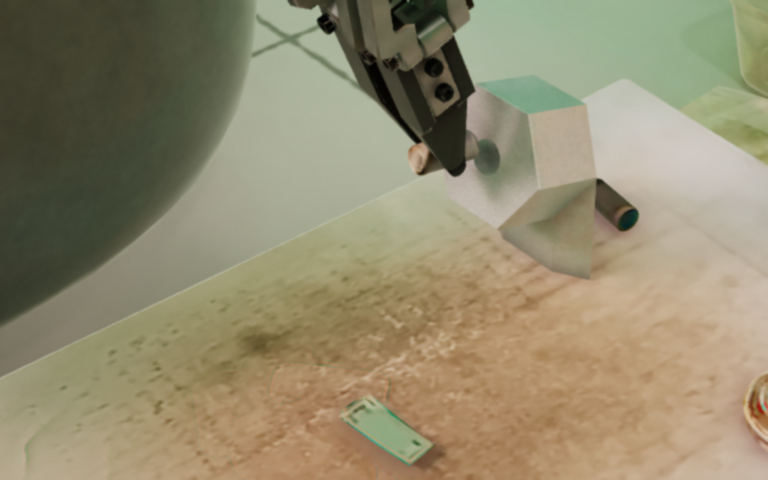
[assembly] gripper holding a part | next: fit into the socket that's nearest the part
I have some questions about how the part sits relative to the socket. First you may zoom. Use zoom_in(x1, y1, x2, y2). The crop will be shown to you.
zoom_in(400, 60, 540, 200)
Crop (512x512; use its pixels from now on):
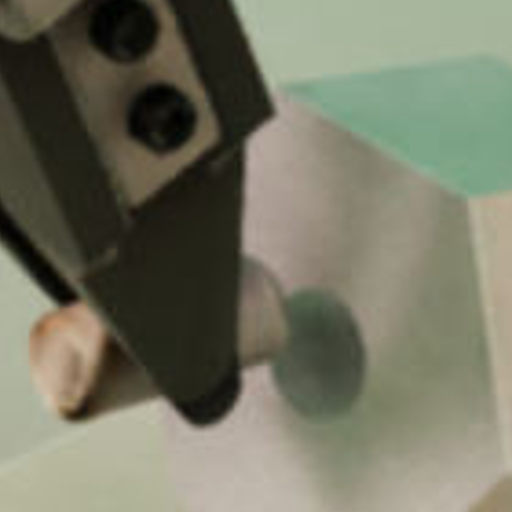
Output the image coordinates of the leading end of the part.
(255, 307)
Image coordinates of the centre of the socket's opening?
(316, 355)
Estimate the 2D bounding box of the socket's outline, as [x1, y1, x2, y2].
[267, 289, 365, 421]
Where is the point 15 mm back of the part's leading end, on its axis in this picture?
(114, 352)
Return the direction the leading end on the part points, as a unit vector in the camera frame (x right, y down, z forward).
[0.81, -0.28, 0.52]
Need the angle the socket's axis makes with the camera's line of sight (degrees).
44
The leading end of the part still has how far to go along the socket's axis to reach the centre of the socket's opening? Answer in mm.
6.4 mm
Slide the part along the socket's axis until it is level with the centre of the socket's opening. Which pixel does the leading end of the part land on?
(307, 298)
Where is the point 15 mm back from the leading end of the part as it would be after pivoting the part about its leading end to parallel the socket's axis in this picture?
(129, 330)
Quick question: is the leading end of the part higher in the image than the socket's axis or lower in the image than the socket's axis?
higher
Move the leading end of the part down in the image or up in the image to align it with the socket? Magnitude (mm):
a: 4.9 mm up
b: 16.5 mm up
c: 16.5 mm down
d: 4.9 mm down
d
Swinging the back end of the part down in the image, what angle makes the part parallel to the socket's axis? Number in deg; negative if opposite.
-6
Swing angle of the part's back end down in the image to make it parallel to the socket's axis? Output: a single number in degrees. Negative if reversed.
-6
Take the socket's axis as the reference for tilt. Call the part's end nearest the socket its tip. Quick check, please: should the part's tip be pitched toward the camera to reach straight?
No
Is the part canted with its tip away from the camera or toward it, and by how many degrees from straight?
Tip toward the camera, 10°
